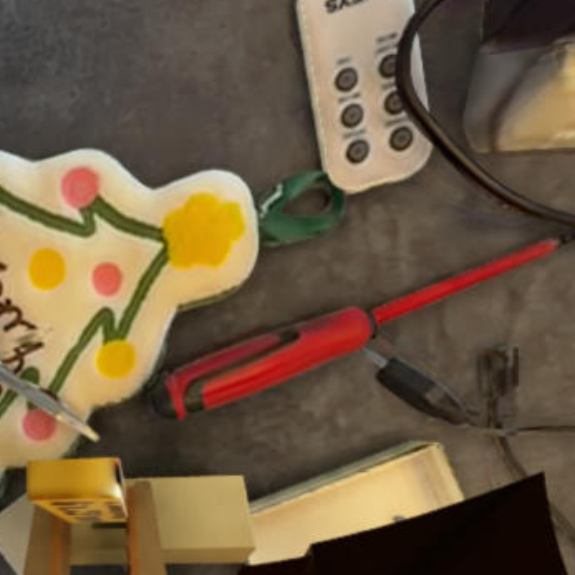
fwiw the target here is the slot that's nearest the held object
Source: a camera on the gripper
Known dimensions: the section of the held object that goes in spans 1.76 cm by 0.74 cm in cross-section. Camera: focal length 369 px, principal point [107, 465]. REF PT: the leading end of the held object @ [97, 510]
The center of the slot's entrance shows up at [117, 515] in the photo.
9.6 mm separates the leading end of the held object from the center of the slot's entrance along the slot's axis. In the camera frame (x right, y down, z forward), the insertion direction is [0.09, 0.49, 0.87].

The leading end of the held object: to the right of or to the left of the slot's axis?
Left
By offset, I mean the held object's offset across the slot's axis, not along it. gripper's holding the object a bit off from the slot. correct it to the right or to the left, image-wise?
to the right
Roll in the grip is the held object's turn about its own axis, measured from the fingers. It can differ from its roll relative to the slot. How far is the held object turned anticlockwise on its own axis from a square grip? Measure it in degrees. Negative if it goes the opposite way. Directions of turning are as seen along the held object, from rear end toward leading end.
-1
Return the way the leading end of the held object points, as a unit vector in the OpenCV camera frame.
[0.08, 0.24, 0.97]
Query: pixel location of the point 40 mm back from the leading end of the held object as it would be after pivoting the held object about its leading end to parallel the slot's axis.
[72, 430]
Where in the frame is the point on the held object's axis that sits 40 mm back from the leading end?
[75, 482]
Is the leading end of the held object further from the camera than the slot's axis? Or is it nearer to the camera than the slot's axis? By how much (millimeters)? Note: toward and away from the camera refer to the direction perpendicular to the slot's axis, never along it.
Nearer, 0.9 mm
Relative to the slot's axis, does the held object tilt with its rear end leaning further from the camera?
No
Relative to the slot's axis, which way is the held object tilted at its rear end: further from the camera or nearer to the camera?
Nearer
